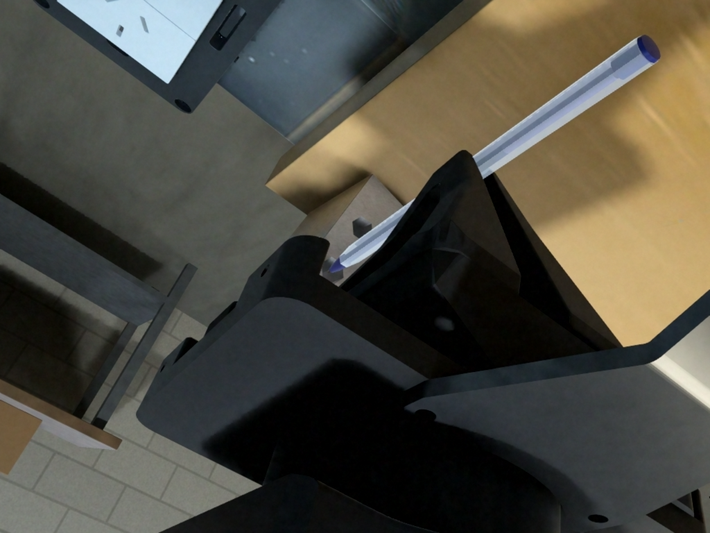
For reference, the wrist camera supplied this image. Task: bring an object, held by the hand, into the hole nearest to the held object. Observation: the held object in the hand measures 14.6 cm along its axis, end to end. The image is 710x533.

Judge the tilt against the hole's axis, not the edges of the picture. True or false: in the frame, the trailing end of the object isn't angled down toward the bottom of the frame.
True

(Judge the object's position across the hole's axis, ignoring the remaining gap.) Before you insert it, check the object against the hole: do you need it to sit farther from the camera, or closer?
Farther

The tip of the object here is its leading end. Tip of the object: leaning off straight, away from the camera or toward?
Toward

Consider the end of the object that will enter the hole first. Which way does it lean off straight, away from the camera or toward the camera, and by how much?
Toward the camera, 3°

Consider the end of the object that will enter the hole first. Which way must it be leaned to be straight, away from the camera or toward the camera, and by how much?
Away from the camera, 3°
